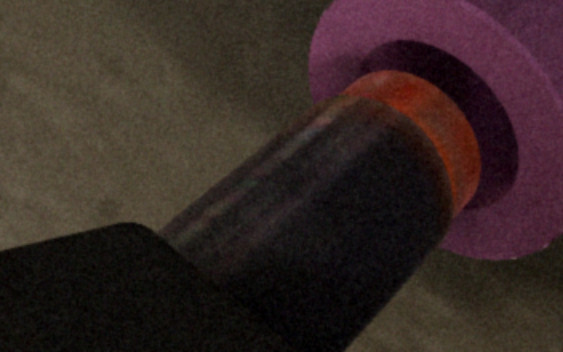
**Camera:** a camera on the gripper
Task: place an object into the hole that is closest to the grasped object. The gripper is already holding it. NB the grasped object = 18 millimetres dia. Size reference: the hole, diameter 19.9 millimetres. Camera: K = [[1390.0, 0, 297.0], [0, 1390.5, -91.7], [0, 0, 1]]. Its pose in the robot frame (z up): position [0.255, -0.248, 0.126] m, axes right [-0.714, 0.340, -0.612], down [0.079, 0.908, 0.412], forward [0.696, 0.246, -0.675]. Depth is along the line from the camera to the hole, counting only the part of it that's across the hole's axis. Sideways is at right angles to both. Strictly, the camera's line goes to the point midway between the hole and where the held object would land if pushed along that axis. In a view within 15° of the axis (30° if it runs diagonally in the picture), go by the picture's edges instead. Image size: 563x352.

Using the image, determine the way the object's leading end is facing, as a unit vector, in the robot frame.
[0.13, 0.09, -0.99]
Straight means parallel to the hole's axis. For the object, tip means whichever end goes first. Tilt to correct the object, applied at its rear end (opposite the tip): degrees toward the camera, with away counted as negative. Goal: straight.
-9.2°
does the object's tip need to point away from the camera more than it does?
no
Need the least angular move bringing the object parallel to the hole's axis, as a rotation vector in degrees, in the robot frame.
[-5, 8, 0]
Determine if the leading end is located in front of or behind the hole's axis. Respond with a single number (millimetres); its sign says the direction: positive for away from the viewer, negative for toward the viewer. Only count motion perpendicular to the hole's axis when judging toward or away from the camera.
0.4
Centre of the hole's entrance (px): [433, 125]
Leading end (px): [408, 143]
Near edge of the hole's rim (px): [482, 79]
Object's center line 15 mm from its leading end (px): [332, 216]
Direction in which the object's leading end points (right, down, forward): [0.54, -0.32, 0.78]
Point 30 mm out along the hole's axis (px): [247, 302]
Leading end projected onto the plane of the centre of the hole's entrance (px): [428, 124]
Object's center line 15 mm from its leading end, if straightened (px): [319, 227]
